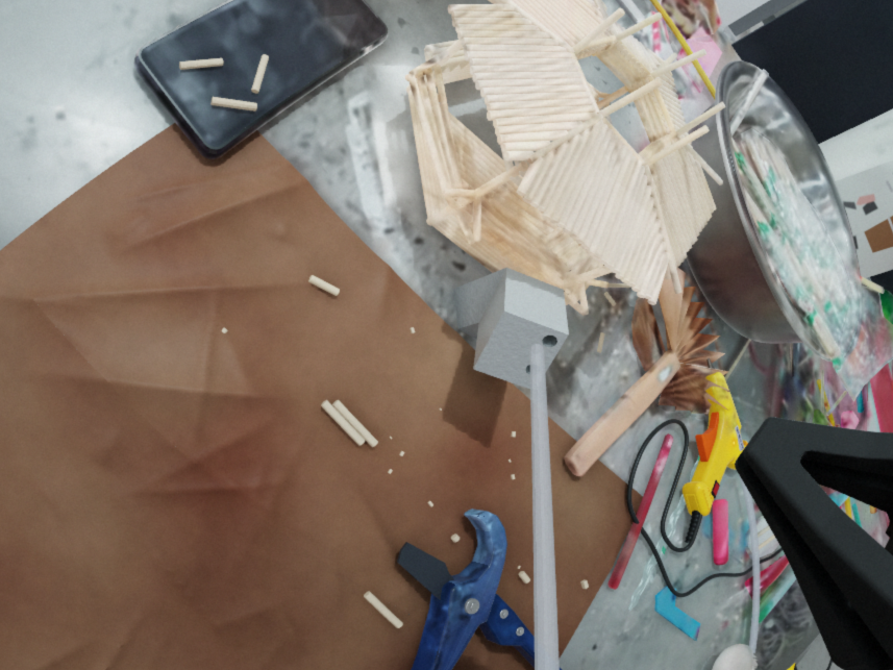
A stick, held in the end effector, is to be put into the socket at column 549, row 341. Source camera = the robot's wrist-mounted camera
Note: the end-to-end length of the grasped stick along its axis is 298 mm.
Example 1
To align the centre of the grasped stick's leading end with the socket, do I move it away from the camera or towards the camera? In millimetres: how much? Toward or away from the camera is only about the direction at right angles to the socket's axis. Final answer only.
away, 3.5 mm

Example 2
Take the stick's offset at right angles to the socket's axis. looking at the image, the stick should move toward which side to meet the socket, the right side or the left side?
the right side

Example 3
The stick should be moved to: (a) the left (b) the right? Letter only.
b

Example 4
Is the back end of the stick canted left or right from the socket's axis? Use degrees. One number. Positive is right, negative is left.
0
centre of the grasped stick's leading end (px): [536, 349]
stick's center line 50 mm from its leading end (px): [539, 417]
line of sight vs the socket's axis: 36°
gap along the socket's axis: 11.2 mm
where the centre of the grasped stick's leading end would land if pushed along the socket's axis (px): [536, 336]
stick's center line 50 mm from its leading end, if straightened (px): [538, 417]
